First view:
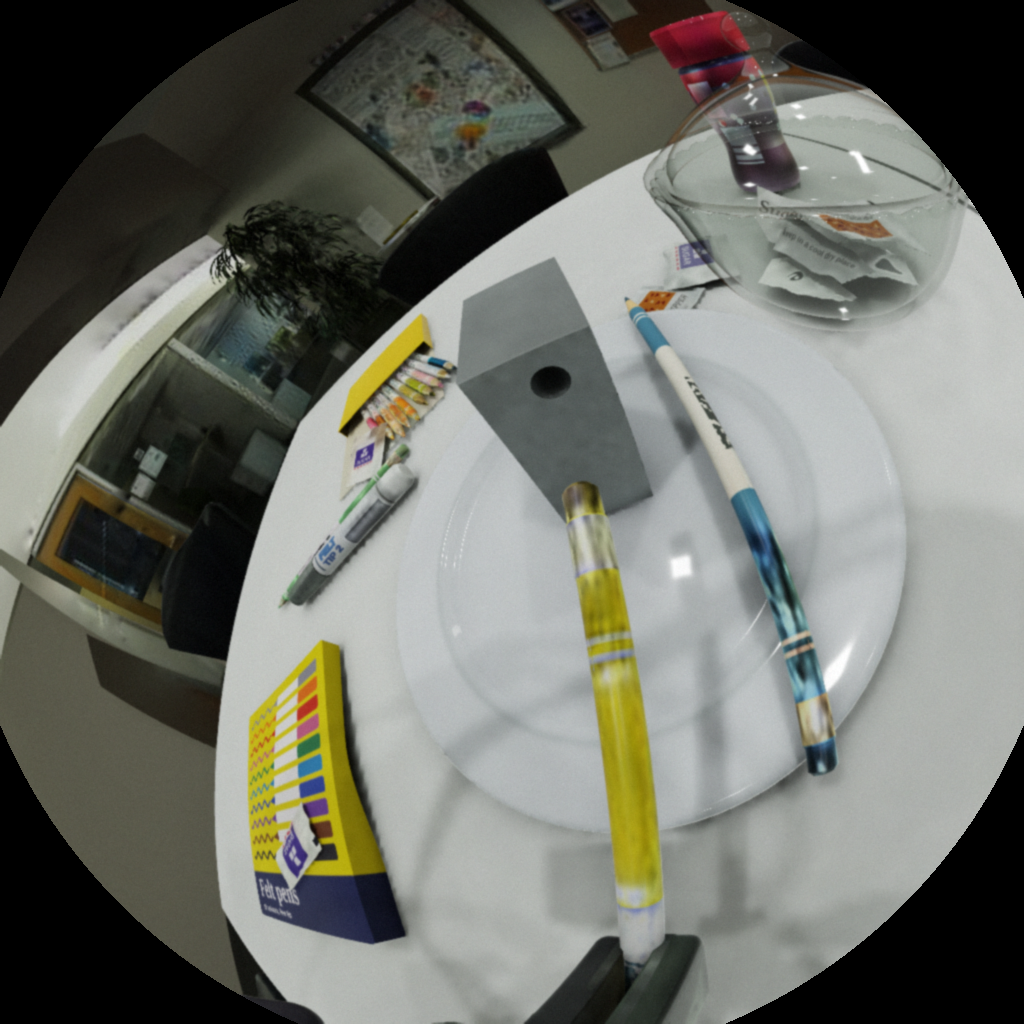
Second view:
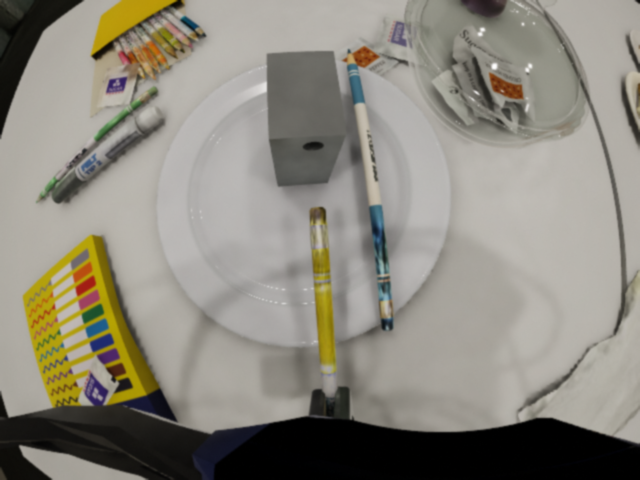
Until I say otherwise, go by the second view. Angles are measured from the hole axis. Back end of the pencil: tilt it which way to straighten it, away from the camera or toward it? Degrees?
Toward the camera, 6.4°

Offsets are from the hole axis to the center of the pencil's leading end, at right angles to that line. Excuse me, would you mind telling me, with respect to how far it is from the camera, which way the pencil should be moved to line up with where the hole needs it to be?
Nearer the camera

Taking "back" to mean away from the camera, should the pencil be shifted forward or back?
forward

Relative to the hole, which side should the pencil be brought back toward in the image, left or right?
Right

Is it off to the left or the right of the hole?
left

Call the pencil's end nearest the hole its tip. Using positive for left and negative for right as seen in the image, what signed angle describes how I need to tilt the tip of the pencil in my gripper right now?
1.5°

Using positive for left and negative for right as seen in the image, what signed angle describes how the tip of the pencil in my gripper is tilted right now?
-1.5°
